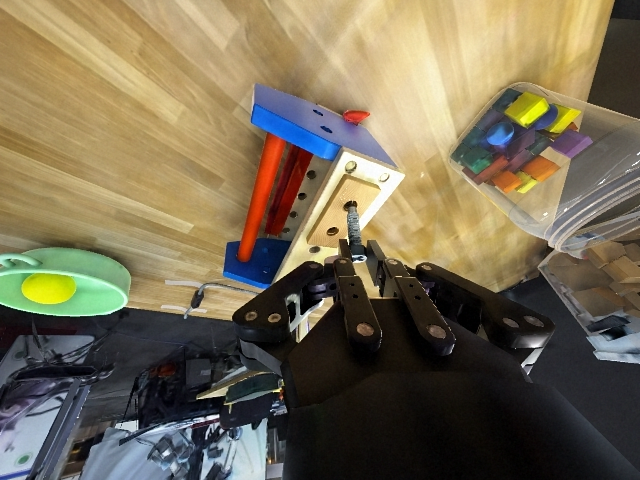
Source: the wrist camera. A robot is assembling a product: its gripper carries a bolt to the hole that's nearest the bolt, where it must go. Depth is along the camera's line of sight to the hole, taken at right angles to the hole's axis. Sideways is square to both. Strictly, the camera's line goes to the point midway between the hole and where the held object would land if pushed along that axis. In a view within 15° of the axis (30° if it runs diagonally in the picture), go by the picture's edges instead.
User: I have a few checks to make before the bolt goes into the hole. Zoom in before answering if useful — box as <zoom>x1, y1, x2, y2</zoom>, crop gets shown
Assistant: <zoom>300, 160, 400, 260</zoom>
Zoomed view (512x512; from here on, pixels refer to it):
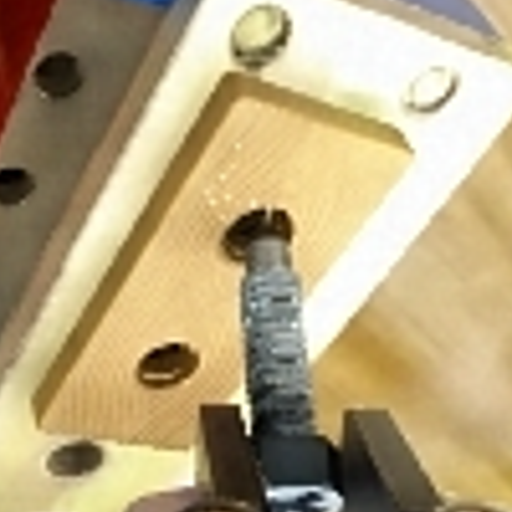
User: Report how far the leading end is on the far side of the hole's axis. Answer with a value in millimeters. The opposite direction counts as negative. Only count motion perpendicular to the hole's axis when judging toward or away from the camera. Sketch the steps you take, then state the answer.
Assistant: Leading end at (266, 248), hole at (258, 236)
Gap along the axis ≈ 3.1 mm
Pushed straight in, it lands at (261, 237)
Its miss has a component of 1.5 px farther from the camera
Scale that way ≈ 3.78 px/mm
Offset = 1.5 / 3.78 = 0.4 mm
Answer: 0.4
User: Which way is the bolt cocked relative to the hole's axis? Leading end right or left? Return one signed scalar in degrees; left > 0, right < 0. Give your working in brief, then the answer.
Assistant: Leading end at (266, 248)
50 mm back along its center line: (289, 502)
If it were straight, that would be at (361, 459)
The difference has a component of 85.4 px left
At about 6.34 px/mm, that's 85.4 / 6.34 = 13.5 mm
Its tail end leans asin(13.5 / 50) = 16° that way, so its leading end points right
Answer: -16
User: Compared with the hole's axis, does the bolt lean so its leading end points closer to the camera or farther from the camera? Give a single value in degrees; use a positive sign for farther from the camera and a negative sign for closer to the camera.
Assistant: -9
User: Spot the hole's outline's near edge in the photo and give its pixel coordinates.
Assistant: (247, 212)
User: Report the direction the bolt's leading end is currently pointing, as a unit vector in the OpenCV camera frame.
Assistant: [-0.01, -0.91, 0.42]
